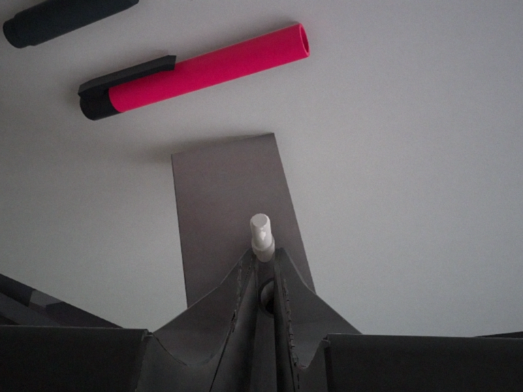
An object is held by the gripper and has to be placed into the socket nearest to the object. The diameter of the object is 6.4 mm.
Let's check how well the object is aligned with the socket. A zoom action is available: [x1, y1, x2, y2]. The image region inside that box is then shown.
[200, 140, 370, 310]
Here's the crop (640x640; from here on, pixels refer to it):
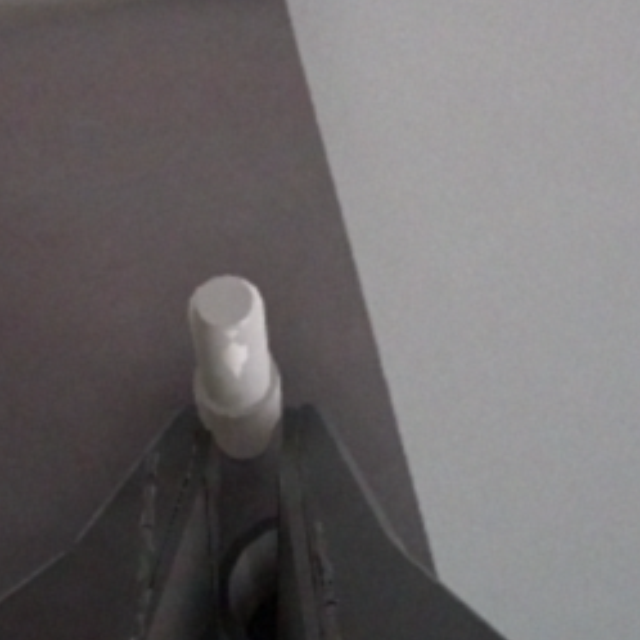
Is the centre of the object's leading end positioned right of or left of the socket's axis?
left
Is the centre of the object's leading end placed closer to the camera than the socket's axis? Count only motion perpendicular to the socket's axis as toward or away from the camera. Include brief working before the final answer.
Leading end at (244, 433), socket at (298, 590)
Gap along the axis ≈ 13.0 mm
Pushed straight in, it lands at (258, 500)
Its miss has a component of 96.7 px farther from the camera
Scale that way ≈ 11.2 px/mm
Offset = 96.7 / 11.2 = 8.6 mm
Final answer: no
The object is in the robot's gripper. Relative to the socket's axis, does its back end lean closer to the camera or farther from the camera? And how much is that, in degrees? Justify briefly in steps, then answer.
If it were straight, the object would be seen about 26° from end-on
It's seen about 25° from end-on
Its back end leans 26 - 25 = 1° closer to the camera, so its leading end points farther from the camera
Final answer: 1 degree closer
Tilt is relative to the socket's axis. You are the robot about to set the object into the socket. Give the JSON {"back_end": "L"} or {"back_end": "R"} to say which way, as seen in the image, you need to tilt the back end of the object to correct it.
{"back_end": "L"}
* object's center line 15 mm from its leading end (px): (231, 347)
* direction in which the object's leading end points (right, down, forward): [0.07, 0.52, 0.85]
